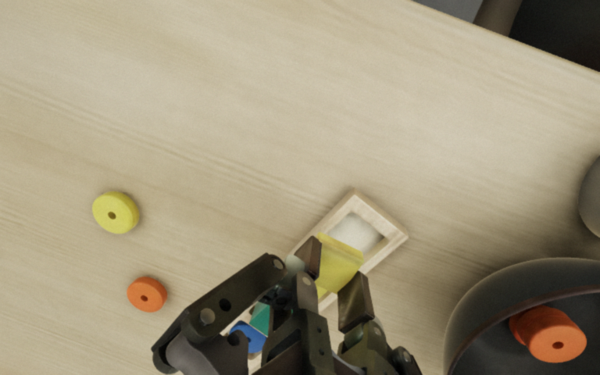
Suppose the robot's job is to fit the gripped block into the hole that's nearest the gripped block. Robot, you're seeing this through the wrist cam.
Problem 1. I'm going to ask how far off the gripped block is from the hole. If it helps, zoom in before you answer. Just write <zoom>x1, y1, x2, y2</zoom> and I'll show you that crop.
<zoom>220, 150, 420, 350</zoom>
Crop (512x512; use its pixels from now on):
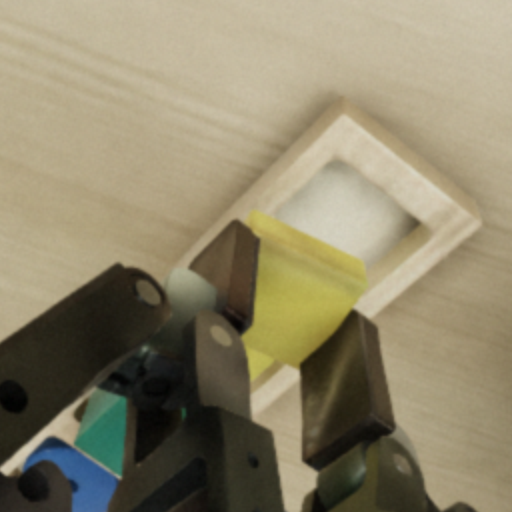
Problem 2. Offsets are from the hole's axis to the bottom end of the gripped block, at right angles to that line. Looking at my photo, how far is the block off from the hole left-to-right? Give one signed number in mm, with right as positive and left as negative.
-17 mm
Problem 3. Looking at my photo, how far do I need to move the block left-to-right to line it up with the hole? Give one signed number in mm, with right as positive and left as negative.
+17 mm
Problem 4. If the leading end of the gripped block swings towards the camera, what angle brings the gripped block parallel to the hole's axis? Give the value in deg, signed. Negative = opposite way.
0
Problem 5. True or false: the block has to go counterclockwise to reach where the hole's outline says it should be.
False.
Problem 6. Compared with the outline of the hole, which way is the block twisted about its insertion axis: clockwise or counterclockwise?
It's twisted counterclockwise.
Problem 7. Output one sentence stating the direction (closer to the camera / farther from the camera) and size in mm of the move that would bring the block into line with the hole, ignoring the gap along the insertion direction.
Move it 8 mm farther from the camera.
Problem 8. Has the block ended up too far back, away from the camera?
No
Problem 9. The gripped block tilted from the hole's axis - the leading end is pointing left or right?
Left
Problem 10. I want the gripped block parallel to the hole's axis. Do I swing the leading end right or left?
Right
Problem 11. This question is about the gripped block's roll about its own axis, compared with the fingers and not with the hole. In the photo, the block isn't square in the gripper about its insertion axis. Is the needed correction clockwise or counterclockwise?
Clockwise
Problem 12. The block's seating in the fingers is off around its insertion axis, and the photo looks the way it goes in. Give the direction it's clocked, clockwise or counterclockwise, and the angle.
counterclockwise, 13°
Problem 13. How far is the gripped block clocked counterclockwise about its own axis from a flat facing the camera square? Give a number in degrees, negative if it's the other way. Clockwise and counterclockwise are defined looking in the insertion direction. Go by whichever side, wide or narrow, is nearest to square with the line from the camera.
-29
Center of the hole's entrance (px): [340, 237]
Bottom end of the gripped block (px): [279, 279]
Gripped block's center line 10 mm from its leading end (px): [279, 303]
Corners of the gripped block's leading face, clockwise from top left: [252, 206], [365, 260], [303, 346], [196, 297]
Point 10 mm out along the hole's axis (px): [341, 256]
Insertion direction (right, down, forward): [0.13, -0.39, 0.91]
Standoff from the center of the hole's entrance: 33 mm
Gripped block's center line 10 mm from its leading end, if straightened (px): [277, 303]
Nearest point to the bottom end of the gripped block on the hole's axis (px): [343, 306]
